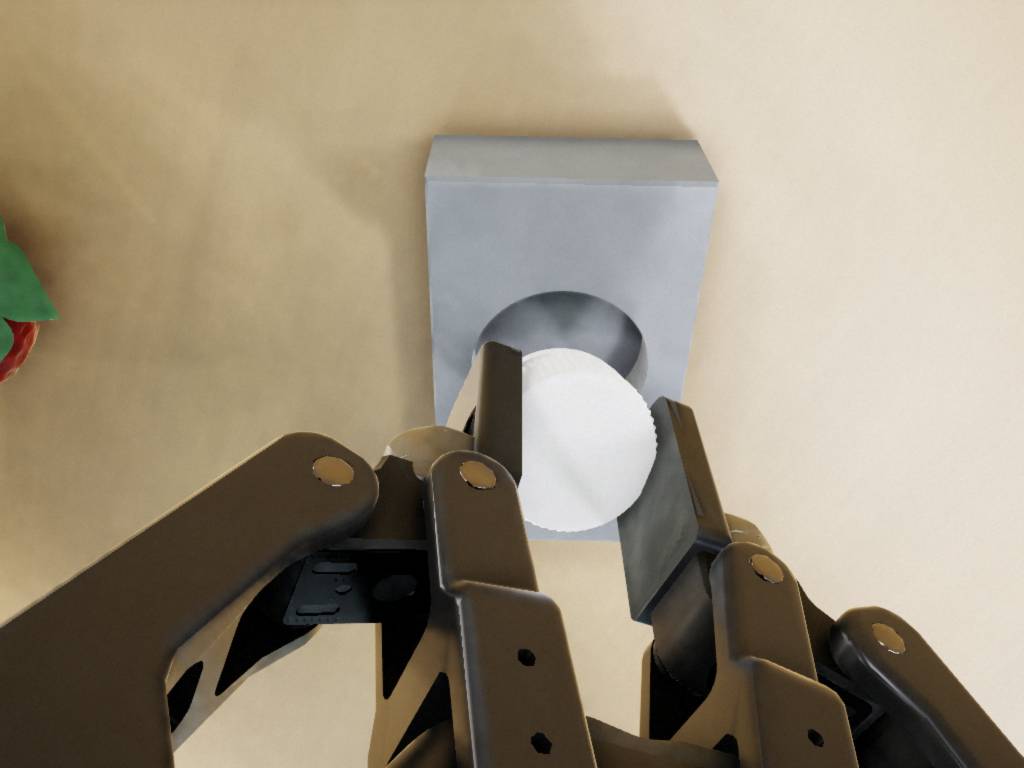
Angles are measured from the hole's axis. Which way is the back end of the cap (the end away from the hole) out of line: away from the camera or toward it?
Toward it
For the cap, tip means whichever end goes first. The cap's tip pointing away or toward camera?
away
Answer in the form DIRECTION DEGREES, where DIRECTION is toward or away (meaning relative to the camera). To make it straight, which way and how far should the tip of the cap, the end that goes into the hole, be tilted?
toward 22
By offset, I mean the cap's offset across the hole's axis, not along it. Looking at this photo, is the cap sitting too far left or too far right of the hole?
It's sitting too far left.
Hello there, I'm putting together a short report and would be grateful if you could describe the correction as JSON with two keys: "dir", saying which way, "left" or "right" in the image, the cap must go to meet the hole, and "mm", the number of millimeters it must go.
{"dir": "right", "mm": 1}
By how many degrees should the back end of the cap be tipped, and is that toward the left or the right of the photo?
11°, toward the left.
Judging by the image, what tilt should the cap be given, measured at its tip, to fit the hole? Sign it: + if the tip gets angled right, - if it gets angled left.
11°
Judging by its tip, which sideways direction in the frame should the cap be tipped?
Right
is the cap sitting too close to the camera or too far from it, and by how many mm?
too far from the camera, 3 mm
